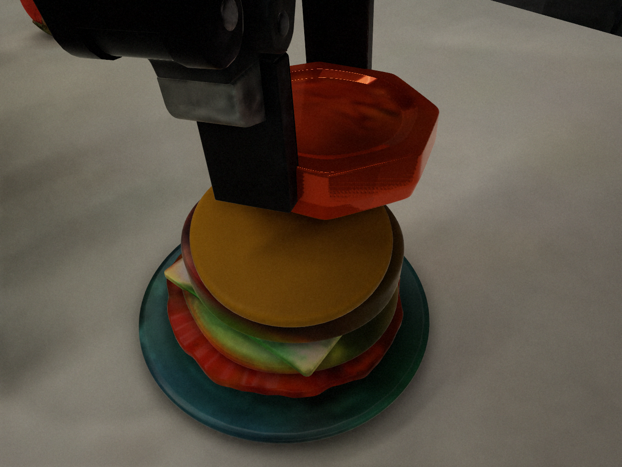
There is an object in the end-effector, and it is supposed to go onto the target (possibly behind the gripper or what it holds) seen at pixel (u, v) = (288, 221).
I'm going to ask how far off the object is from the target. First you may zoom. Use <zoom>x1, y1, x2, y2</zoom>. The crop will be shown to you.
<zoom>130, 0, 510, 380</zoom>
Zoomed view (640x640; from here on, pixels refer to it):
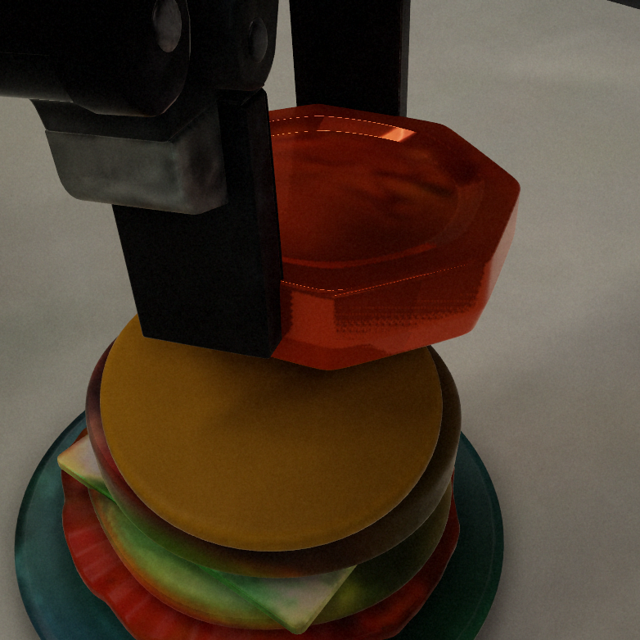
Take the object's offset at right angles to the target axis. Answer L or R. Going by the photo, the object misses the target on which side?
R
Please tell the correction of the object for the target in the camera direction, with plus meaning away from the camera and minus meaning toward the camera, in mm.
-18 mm
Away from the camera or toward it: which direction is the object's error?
Away from the camera.
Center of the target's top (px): (265, 373)
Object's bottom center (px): (323, 256)
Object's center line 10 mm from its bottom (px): (324, 206)
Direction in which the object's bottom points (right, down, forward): [-0.01, 0.74, 0.68]
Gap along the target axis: 13 mm
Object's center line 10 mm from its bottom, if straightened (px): (325, 206)
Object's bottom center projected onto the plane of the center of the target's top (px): (320, 312)
